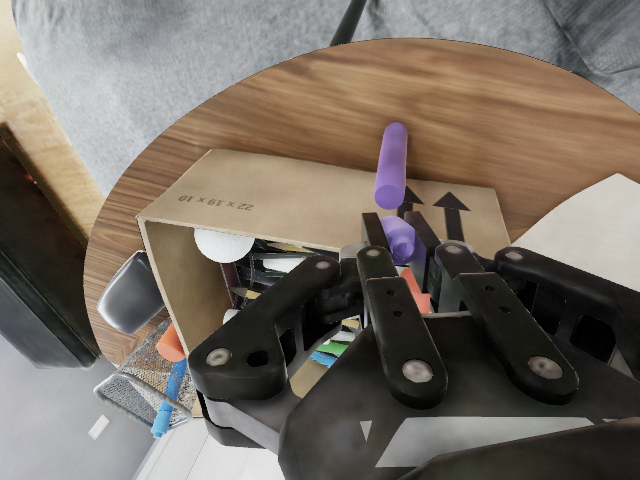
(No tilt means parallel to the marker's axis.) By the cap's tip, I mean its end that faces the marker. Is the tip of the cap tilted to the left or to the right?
The tip is tilted to the left.
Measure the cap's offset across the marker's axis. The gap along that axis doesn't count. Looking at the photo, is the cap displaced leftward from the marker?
No
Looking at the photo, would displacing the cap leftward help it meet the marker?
Yes
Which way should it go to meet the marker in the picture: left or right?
Left
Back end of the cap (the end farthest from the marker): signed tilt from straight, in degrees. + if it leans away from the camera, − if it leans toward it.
-19°
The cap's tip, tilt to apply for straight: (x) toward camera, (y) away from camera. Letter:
x
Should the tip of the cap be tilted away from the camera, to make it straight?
No
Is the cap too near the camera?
No
